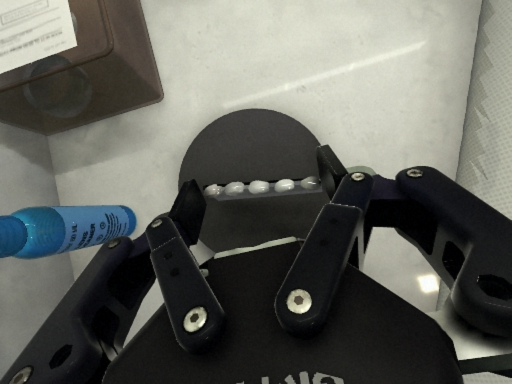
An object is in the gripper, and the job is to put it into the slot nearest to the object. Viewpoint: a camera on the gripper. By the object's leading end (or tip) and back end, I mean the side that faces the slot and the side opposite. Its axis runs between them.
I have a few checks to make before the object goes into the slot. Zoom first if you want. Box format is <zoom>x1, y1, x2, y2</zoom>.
<zoom>150, 80, 370, 300</zoom>
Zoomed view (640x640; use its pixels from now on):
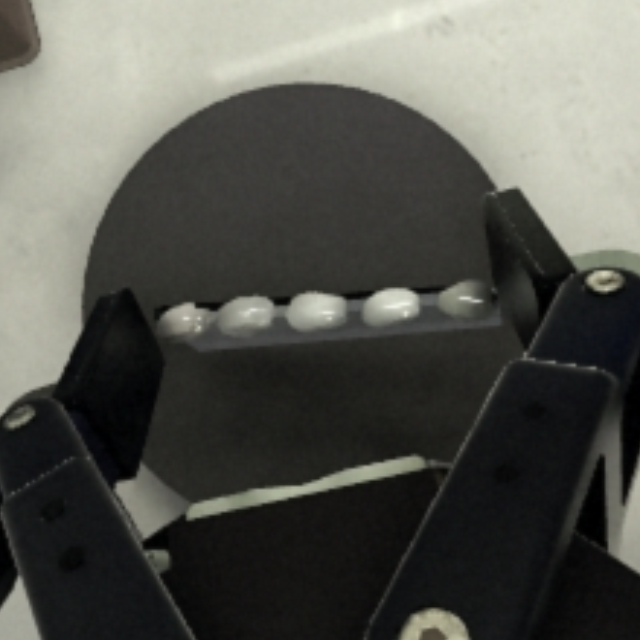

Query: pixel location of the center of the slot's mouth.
[297, 304]

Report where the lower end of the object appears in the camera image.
[342, 335]

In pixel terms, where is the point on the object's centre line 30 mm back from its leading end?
[313, 312]

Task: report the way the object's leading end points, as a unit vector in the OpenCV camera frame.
[0.24, 0.17, 0.96]

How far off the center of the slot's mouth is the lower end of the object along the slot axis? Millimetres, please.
Hard to tell when looking along the axis: probably 0 to 16 mm. A side view would help.

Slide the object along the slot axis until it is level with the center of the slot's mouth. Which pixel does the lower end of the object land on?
[344, 335]

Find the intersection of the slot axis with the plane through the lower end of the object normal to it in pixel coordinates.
[293, 302]

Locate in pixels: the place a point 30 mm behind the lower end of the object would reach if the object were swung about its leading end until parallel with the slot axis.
[333, 330]

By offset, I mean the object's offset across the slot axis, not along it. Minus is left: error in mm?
12.1 mm

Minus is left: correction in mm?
-12.1 mm

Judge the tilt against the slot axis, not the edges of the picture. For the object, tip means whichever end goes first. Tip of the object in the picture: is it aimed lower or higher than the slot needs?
lower

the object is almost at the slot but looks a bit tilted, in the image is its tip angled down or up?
its tip is angled down.

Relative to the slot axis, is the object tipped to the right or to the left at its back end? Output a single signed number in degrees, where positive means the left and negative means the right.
8

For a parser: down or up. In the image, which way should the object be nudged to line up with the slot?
up

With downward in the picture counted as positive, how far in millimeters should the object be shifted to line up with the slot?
-8.2 mm

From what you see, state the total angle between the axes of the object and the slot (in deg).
11°
